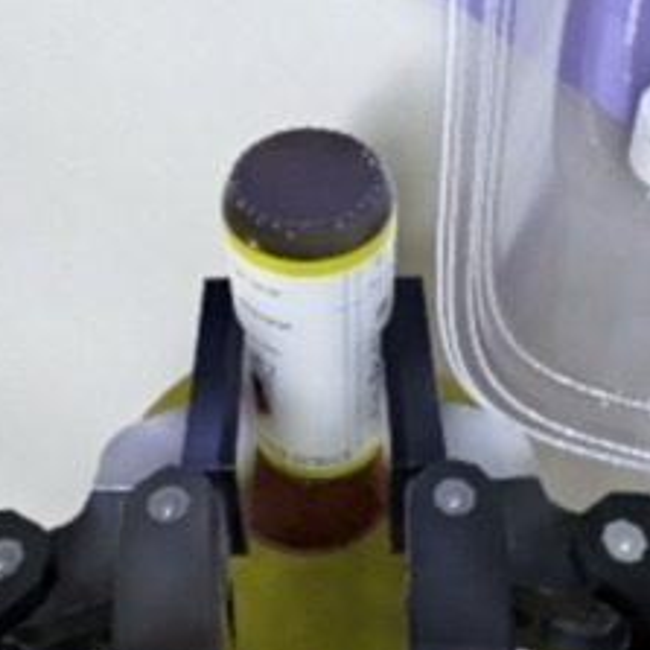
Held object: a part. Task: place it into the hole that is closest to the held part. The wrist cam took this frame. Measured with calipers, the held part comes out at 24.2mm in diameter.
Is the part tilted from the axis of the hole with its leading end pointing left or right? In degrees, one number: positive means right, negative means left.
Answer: 0
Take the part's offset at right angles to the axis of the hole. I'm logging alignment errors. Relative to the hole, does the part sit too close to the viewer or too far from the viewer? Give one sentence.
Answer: It sits too far from the viewer.
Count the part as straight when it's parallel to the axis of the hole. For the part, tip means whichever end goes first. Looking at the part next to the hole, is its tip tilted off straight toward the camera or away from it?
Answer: Its tip is tilted off away from the camera.
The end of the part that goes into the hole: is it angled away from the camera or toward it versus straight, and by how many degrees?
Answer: Away from the camera, 6°
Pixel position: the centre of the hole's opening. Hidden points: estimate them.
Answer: [310, 478]
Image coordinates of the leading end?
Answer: [321, 449]
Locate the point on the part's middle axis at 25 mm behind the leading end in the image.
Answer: [317, 371]
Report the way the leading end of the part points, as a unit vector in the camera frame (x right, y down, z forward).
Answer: [0.00, 0.69, 0.72]
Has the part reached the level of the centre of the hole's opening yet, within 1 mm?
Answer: No
